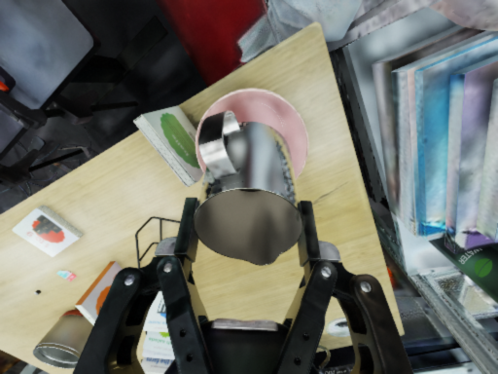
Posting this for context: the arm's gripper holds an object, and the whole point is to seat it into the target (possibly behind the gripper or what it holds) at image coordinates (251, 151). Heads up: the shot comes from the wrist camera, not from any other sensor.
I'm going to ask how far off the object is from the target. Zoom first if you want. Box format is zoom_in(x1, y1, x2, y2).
zoom_in(160, 10, 380, 230)
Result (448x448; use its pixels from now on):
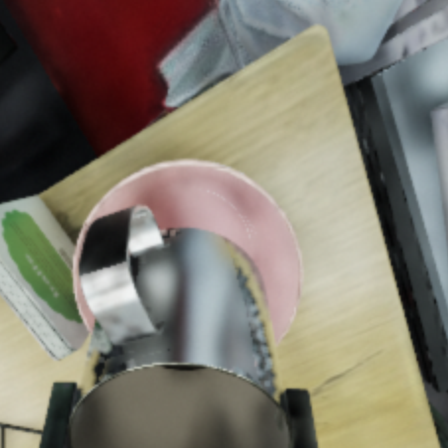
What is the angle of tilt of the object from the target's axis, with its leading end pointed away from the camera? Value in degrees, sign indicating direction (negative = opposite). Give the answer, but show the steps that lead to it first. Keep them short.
Leading end at (184, 308)
50 mm back along its center line: (182, 377)
If it were straight, that would be at (180, 355)
The difference has a component of 23.3 px away from the camera
At about 2.39 px/mm, that's 23.3 / 2.39 = 9.7 mm
Its rear end leans asin(9.7 / 50) = 11° that way, so its leading end points toward the camera
Answer: -11
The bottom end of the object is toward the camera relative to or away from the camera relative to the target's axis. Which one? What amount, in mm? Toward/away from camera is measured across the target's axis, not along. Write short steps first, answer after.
Leading end at (184, 308), target at (186, 289)
Gap along the axis ≈ 31.9 mm
Pushed straight in, it lands at (186, 287)
Its miss has a component of 1.2 px toward the camera
Scale that way ≈ 1.78 px/mm
Offset = 1.2 / 1.78 = 0.7 mm
Answer: 0.7 mm toward
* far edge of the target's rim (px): (179, 384)
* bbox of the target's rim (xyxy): [76, 166, 299, 384]
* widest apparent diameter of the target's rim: 224 px
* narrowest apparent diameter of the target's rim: 218 px
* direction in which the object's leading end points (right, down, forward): [0.03, -0.63, 0.78]
